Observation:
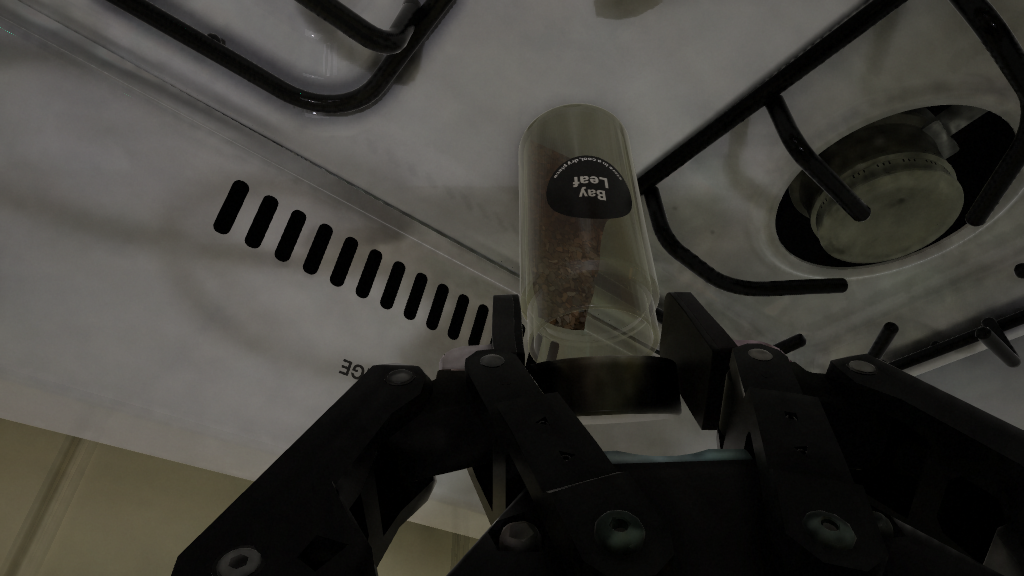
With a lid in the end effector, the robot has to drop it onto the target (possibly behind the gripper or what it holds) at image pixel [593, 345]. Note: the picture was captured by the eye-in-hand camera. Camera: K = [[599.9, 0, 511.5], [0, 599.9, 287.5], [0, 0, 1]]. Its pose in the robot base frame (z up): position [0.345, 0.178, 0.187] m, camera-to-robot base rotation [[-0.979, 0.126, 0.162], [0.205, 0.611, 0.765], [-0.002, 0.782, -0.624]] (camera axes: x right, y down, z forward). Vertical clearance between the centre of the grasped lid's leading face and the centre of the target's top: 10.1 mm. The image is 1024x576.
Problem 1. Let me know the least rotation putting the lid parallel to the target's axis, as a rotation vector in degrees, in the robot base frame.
[23, -2, 0]
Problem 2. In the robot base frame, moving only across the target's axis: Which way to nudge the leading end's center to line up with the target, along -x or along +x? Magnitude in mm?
-x, 0.2 mm
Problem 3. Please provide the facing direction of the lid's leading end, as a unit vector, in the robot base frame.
[-0.04, -0.39, -0.92]
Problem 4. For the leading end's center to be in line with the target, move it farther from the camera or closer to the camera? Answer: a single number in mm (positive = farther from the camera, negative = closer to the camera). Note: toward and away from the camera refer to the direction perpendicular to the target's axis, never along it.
4.4
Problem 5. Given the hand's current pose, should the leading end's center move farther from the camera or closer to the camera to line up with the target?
Farther
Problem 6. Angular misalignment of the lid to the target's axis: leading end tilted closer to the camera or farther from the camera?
Closer
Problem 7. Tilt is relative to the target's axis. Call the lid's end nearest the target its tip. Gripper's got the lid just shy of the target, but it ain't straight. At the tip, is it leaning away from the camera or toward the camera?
Toward
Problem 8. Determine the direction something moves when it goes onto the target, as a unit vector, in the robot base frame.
[0.00, 0.00, -1.00]
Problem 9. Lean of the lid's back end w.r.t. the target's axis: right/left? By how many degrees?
Left, 1°
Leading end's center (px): [594, 367]
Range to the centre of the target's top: 17.6 cm
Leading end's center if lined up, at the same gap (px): [596, 375]
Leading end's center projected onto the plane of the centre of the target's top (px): [591, 337]
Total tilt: 23°
